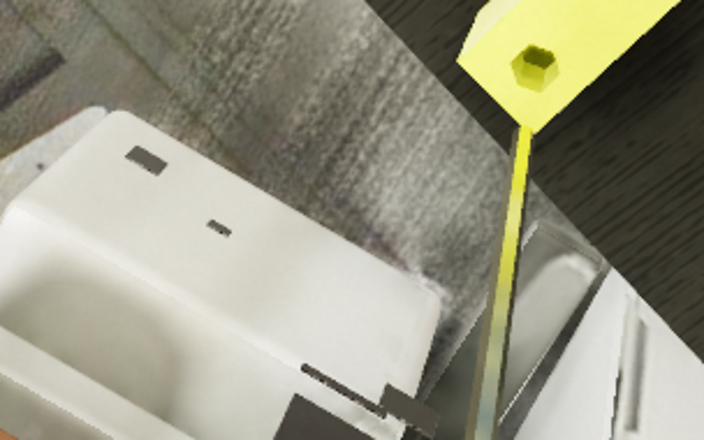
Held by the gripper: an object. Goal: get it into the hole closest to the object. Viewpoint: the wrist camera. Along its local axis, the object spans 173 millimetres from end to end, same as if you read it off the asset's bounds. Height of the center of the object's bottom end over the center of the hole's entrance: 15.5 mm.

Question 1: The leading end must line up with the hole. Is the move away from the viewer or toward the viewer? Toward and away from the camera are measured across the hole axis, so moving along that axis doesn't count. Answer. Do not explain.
Toward

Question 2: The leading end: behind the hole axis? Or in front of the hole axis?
Behind

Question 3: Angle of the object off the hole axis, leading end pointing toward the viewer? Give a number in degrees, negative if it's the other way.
8

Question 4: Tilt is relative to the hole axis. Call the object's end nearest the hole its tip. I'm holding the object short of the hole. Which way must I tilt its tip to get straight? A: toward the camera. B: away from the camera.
B

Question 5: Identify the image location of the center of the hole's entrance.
(535, 68)

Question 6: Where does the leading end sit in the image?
(524, 132)

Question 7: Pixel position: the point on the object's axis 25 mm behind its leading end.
(511, 197)

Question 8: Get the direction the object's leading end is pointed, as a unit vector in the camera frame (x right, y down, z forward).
[0.09, -0.33, 0.94]

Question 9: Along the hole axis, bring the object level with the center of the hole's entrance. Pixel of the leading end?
(531, 106)

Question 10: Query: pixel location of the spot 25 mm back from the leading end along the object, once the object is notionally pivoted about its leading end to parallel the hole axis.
(512, 179)
